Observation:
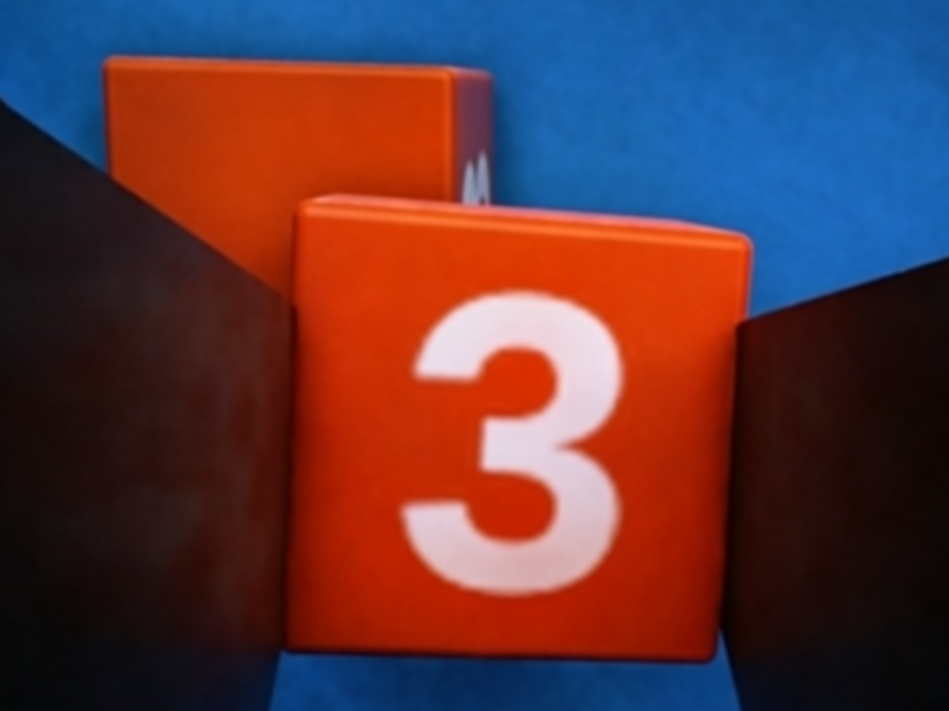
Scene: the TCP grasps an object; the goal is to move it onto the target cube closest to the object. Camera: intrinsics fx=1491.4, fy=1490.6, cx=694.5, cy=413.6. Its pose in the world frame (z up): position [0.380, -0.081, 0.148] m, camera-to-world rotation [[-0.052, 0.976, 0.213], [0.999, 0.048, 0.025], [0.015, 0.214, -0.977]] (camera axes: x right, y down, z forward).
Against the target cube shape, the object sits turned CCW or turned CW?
CW
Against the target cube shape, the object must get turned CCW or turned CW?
CCW
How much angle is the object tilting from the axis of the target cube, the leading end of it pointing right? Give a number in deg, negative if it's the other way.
-9
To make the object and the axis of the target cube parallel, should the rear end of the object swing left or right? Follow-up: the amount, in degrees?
left, 9°
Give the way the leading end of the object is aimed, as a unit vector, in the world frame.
[0.06, -0.15, -0.99]
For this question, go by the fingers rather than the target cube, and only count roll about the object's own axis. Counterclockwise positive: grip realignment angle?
+2°
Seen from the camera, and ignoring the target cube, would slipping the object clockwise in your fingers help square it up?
No
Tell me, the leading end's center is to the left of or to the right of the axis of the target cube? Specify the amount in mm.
right, 18.8 mm
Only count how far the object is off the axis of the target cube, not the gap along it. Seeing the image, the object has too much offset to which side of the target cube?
The right
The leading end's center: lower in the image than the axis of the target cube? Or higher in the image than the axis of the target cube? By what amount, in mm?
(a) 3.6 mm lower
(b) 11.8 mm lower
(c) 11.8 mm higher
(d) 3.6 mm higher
b
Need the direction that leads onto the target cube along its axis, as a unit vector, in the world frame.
[0.00, 0.00, -1.00]
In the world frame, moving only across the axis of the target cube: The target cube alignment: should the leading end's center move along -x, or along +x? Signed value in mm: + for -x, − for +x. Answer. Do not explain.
10.9
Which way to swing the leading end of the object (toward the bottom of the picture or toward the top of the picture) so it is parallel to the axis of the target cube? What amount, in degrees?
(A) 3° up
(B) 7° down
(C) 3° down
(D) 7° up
A
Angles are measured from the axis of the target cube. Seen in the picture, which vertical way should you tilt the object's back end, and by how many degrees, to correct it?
Down, 3°
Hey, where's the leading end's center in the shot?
(497, 383)
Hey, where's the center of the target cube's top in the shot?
(281, 239)
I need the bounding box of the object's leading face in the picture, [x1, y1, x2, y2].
[310, 192, 683, 559]
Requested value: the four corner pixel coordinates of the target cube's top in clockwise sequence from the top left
(96, 54), (455, 65), (456, 413), (115, 404)
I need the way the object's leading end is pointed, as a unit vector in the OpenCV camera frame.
[-0.17, -0.16, 0.97]
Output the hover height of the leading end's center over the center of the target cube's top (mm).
4.4 mm
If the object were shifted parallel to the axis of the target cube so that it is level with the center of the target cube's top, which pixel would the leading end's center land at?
(503, 373)
